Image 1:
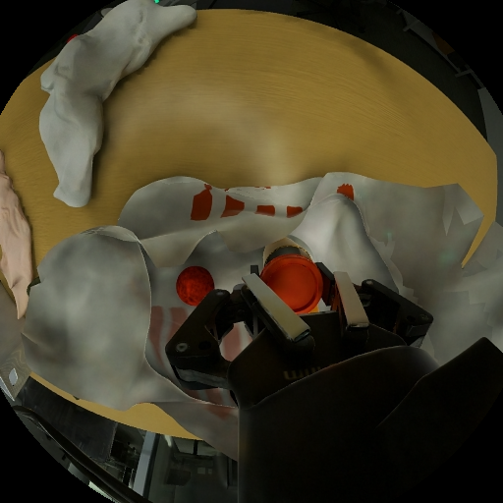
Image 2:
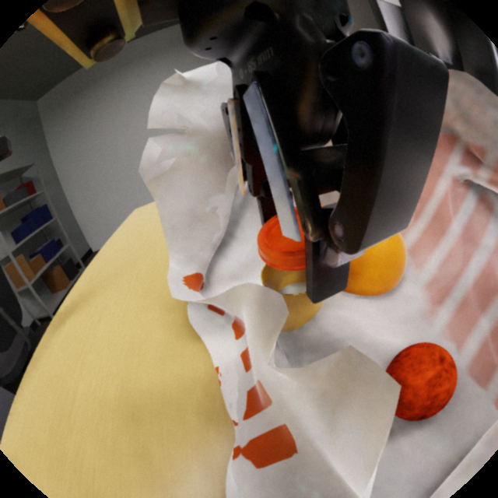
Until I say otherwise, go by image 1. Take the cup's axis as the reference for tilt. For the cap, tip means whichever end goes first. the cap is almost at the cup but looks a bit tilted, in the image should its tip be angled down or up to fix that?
its tip should be angled up.
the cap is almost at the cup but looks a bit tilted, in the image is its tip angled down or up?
its tip is angled down.
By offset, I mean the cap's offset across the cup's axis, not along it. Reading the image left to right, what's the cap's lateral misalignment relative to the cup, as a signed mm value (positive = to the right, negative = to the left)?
-4.2 mm
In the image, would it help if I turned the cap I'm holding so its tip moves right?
No
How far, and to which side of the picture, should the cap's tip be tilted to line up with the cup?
2° to the left
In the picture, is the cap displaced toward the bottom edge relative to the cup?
Yes
